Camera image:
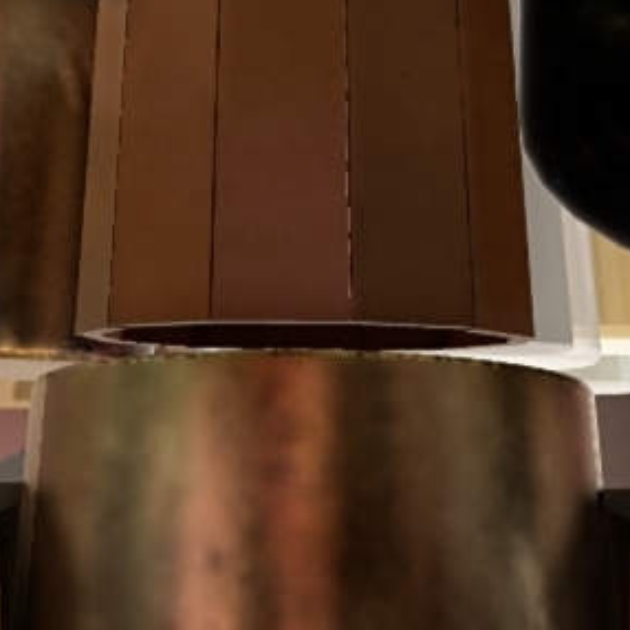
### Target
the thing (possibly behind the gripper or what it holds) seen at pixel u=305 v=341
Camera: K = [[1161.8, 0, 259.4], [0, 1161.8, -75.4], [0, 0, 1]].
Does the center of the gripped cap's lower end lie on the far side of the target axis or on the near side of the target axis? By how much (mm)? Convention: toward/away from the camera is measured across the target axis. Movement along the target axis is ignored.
Unclear from this view: probably between 9.0 mm to the near side and 3.0 mm to the far side. A closer look or another angle would help.

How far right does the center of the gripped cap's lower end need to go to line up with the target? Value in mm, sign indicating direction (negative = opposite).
-0.3

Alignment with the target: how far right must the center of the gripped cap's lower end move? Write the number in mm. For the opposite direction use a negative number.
-0.3

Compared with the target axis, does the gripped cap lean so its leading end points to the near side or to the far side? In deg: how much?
5 degrees to the far side

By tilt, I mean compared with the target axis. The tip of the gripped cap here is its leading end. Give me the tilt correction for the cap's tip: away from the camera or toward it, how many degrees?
Toward the camera, 5°

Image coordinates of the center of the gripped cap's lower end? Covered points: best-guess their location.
(310,391)

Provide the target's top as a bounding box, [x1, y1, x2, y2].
[78, 323, 532, 354]

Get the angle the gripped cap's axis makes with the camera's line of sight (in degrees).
83

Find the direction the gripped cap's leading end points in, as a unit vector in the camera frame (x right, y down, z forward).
[0.02, -0.88, 0.48]

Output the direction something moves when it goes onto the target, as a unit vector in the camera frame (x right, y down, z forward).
[0.01, -0.92, 0.39]

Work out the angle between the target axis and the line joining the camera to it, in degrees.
86

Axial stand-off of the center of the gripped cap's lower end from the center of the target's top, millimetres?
3.5 mm

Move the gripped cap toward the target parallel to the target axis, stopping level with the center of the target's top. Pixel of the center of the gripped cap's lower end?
(309,340)

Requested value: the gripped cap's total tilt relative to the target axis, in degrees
5
